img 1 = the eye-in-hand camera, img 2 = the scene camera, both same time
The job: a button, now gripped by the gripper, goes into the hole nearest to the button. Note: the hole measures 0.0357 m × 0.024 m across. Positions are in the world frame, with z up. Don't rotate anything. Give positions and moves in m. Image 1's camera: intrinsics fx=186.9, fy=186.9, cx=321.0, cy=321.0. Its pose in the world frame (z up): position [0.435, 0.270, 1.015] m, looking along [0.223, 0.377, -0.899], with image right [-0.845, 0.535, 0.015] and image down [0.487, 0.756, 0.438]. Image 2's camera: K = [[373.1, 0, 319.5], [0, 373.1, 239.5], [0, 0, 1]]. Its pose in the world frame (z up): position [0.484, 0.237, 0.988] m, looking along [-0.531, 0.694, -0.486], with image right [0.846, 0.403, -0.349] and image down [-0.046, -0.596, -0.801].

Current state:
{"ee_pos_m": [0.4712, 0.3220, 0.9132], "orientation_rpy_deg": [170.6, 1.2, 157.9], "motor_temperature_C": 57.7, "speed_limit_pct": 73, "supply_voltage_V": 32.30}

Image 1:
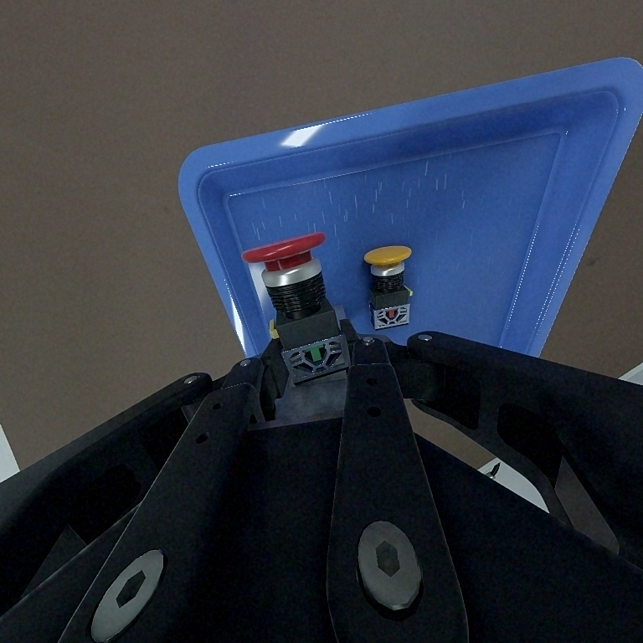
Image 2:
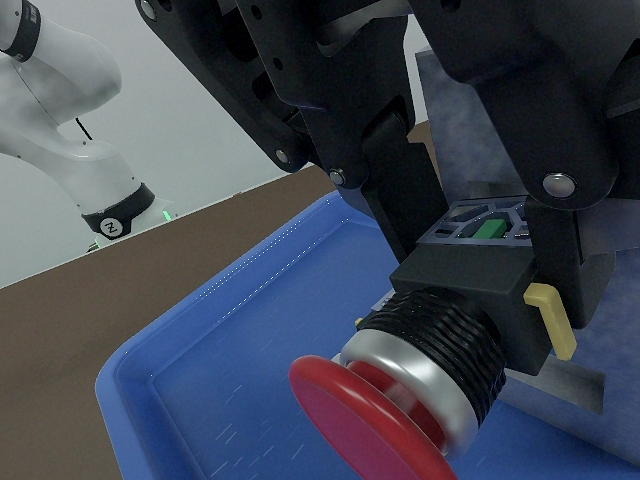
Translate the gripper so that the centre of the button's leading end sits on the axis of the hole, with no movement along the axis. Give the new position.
[0.4729, 0.3214, 0.9152]

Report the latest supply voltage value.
32.30 V

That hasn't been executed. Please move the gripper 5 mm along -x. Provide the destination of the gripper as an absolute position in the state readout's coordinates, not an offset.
[0.4662, 0.3220, 0.9132]
